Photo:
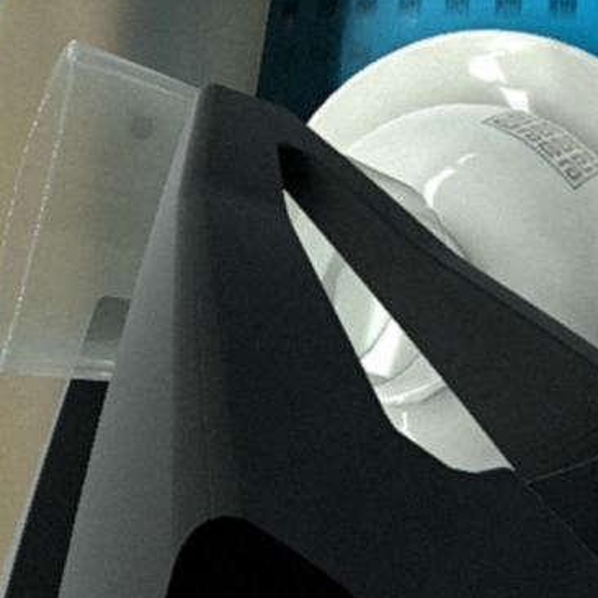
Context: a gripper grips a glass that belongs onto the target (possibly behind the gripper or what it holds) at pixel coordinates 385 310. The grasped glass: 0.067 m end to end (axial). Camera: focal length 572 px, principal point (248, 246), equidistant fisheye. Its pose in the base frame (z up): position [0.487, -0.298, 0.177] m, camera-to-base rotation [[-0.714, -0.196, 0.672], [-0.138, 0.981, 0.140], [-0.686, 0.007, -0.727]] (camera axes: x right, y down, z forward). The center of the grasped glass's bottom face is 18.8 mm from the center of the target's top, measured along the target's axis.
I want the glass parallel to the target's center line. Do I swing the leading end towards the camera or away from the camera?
away
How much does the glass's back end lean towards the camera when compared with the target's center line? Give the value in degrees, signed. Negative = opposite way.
-15.2
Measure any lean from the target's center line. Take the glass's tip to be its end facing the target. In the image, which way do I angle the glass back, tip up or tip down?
Tip up
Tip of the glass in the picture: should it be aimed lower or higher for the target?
higher
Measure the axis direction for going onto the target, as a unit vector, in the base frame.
[0.00, 0.00, -1.00]
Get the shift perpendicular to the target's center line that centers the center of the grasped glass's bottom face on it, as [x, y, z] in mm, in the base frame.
[6.7, 8.8, 0.0]
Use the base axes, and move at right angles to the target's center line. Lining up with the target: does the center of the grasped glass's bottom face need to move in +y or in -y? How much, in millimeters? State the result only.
8.8 mm +y
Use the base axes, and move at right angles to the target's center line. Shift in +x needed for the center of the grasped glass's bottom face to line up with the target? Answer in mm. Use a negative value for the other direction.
+6.7
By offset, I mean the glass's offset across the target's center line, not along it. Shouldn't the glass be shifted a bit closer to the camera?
No
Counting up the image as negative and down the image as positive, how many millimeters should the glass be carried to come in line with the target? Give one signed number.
+5.5 mm
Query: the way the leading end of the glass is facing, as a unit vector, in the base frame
[-0.34, 0.16, -0.93]
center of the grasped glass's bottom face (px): (375, 285)
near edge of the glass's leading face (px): (453, 261)
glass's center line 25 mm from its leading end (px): (267, 260)
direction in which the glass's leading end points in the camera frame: [0.86, 0.21, 0.47]
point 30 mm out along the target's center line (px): (306, 325)
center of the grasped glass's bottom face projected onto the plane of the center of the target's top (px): (418, 280)
